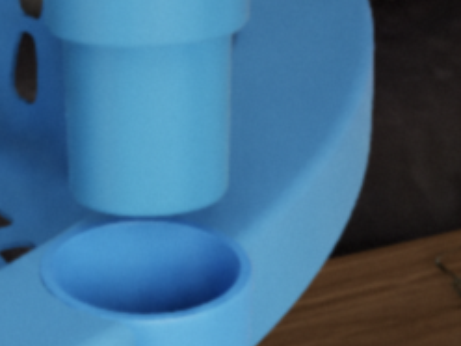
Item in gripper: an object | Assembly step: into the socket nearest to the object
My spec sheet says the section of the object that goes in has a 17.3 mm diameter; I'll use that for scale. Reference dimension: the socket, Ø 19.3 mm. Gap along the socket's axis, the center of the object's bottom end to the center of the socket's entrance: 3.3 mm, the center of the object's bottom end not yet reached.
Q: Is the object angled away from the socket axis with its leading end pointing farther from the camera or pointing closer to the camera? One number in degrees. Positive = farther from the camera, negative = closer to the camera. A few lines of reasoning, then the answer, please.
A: If it were straight, the object would be seen about 63° from end-on
It's seen about 72° from end-on
Its upper end leans 72 - 63 = 9° farther from the camera, so its leading end points closer to the camera
=> -9

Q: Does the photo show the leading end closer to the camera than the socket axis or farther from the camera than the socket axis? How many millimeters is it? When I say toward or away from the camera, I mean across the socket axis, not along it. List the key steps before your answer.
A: Leading end at x=148, y=191, socket at x=145, y=265
Gap along the axis ≈ 3.3 mm
Pushed straight in, it lands at x=148, y=218
Its miss has a component of 46.6 px farther from the camera
Scale that way ≈ 4.46 px/mm
Offset = 46.6 / 4.46 = 10.4 mm
=> farther, 10.4 mm

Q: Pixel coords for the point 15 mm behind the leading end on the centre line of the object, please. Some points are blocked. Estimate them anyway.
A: x=147, y=53

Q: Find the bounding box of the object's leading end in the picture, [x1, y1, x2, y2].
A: [69, 167, 227, 217]

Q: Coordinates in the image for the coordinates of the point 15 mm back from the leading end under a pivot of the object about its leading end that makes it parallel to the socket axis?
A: x=150, y=60

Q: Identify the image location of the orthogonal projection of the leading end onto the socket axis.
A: x=145, y=237

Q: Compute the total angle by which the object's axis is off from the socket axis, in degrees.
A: 8°
